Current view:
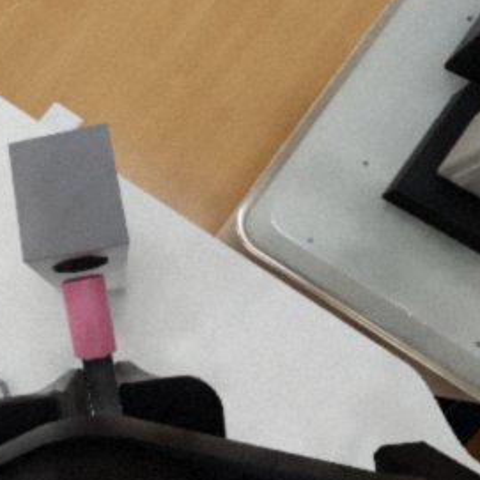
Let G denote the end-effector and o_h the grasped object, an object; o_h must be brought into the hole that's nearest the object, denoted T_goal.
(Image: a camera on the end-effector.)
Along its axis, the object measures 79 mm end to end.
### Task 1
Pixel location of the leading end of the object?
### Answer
(82, 277)
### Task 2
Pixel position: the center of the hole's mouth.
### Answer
(80, 265)
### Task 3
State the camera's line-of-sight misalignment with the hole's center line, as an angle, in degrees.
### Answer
76
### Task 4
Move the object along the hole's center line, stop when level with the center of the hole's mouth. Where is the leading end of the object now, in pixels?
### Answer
(80, 267)
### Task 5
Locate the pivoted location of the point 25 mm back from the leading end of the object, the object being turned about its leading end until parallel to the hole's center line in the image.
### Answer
(91, 333)
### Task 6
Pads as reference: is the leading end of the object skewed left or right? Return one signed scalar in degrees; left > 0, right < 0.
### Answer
1
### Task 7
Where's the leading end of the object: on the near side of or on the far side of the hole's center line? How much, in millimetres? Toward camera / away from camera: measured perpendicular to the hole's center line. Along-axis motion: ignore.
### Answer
Can't tell exactly from this view: somewhere between 3 mm to the near side and 10 mm to the far side. A closer look or another angle would help.
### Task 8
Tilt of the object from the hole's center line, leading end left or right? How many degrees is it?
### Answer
1° left
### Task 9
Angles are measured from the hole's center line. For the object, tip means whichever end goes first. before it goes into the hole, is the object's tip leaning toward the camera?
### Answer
yes
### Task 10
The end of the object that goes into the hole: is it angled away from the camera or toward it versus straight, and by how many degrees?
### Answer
Toward the camera, 16°
